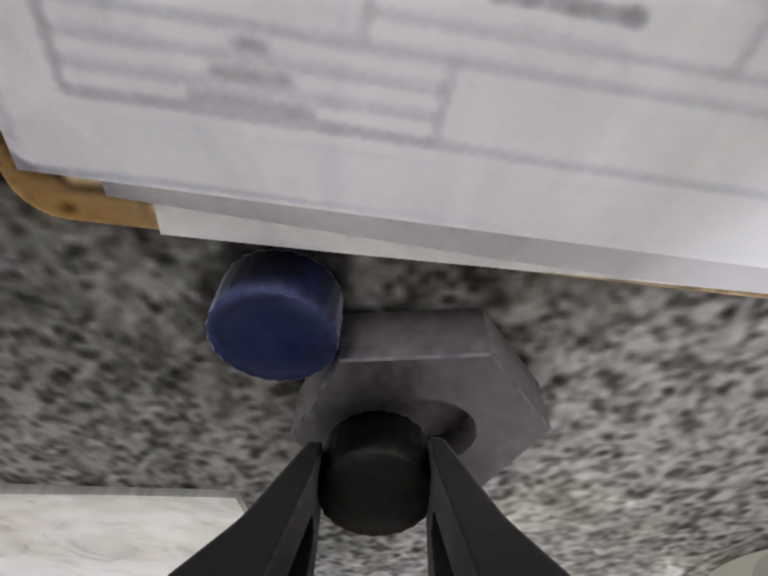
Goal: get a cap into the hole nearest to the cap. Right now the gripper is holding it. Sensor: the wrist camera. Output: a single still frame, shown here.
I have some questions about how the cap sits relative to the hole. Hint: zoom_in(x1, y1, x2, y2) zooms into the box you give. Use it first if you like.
zoom_in(210, 200, 570, 560)
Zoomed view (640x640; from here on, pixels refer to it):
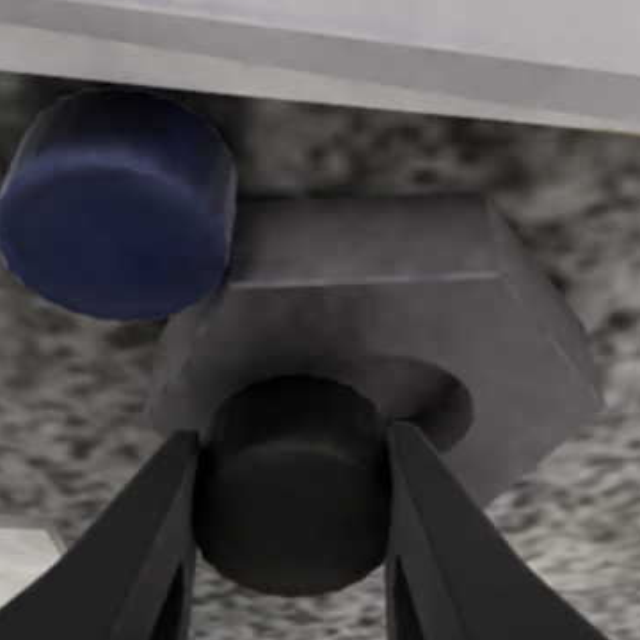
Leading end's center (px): [296, 447]
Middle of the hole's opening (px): [371, 417]
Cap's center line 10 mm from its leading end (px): [294, 506]
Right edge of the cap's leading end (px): [394, 446]
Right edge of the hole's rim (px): [474, 417]
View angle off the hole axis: 56°
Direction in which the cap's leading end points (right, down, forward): [0.01, -0.41, 0.91]
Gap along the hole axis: 3.6 mm
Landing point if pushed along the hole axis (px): [297, 422]
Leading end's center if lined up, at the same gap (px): [372, 441]
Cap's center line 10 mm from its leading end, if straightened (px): [294, 521]
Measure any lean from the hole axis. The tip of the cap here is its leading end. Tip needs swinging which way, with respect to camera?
Toward the camera.
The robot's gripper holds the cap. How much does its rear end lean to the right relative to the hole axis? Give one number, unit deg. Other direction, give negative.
1
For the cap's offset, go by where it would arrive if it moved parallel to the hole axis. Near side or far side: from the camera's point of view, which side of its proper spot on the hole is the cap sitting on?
Far side
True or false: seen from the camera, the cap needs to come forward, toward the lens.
True
